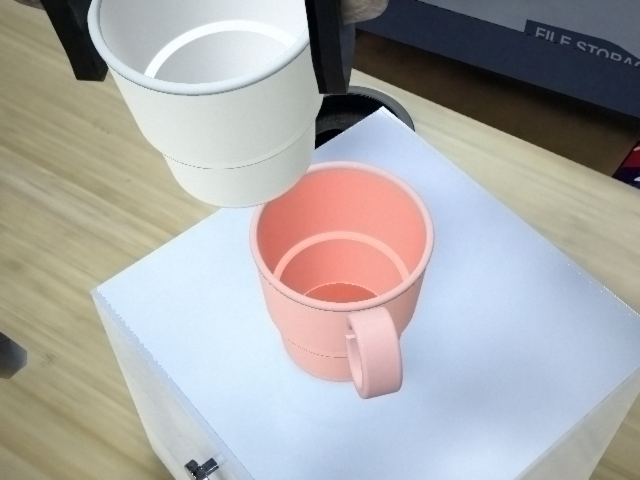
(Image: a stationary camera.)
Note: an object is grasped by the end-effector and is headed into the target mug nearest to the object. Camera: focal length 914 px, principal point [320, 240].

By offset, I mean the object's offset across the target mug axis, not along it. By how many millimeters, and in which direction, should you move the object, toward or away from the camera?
14 mm toward the camera
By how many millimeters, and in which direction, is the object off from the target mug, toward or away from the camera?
14 mm away from the camera
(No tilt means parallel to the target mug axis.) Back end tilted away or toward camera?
toward
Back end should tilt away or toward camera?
away
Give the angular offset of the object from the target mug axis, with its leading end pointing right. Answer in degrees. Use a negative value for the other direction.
3
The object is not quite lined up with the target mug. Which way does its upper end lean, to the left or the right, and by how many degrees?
To the left, 3°
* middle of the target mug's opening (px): [341, 230]
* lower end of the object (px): [242, 149]
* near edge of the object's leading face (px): [244, 210]
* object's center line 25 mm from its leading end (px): [230, 99]
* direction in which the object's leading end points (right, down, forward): [0.07, 0.51, 0.86]
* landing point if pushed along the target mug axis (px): [248, 203]
